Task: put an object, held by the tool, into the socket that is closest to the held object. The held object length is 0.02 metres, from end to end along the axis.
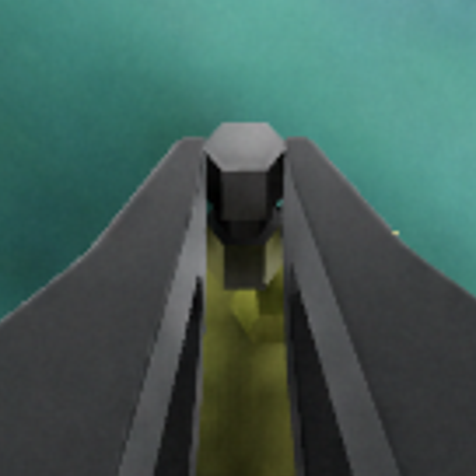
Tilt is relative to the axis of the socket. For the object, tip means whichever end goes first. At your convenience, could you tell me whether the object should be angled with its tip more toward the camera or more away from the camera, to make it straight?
Away
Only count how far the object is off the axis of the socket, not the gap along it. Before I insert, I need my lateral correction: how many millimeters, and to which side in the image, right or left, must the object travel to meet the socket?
4.2 mm, right
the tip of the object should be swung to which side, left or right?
right
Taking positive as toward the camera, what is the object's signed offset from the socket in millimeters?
-3.4 mm
